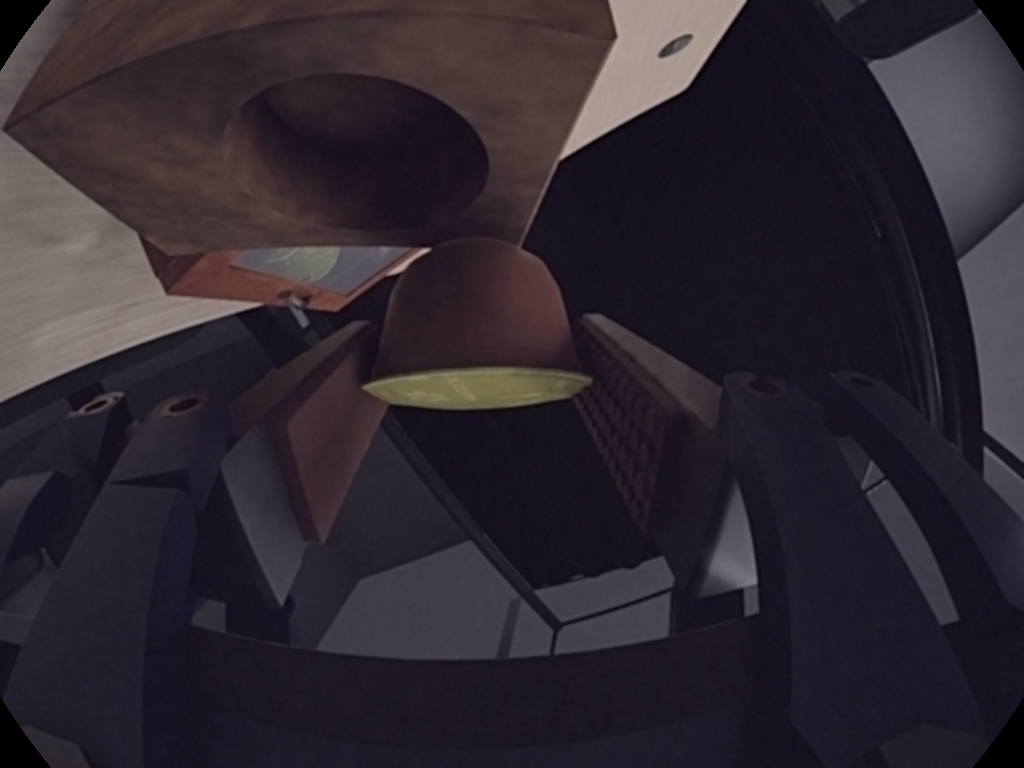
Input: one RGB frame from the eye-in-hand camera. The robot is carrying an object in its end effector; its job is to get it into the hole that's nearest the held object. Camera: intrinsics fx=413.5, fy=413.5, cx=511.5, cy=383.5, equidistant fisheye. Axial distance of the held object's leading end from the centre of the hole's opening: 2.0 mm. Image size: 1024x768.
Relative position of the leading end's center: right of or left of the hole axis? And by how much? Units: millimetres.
27 mm right
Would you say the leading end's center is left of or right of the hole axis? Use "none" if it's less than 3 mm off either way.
Right
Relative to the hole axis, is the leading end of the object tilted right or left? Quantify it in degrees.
3 deg left
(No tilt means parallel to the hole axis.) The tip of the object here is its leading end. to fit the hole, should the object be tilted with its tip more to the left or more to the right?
right
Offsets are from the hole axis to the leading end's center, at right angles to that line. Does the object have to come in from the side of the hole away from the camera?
Yes
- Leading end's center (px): [474, 255]
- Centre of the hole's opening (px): [352, 171]
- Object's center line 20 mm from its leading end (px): [476, 333]
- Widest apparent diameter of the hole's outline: 269 px
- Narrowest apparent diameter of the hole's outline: 156 px
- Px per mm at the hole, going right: 5.4
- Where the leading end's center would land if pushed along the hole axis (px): [475, 248]
